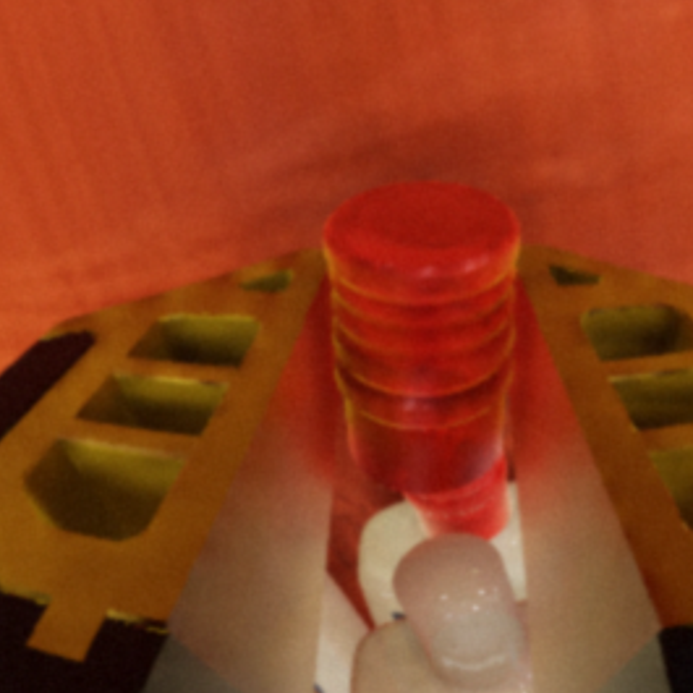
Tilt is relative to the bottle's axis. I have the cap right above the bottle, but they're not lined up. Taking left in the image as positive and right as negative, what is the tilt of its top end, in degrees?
-11.6°
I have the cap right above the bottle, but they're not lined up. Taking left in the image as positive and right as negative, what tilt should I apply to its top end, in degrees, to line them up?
11.6°
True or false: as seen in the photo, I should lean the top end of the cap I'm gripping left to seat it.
True
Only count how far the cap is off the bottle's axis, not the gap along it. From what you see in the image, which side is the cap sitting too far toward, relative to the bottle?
The right
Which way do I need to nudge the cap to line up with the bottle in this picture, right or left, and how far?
Left, 4 mm
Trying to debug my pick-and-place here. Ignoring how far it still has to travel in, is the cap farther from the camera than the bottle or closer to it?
Farther
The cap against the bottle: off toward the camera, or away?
away
